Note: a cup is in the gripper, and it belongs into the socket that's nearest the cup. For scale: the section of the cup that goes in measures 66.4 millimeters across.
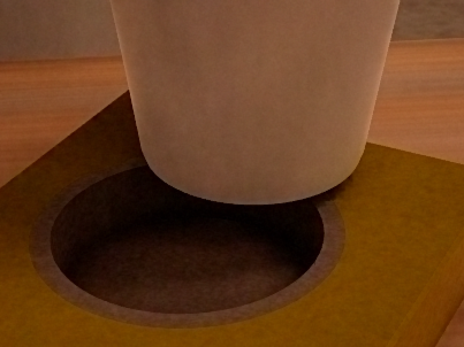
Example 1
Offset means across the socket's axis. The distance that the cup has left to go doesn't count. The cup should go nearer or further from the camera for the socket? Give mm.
Nearer, 32.6 mm.
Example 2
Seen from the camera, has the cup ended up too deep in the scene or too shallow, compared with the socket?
Too deep
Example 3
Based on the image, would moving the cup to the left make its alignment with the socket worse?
No
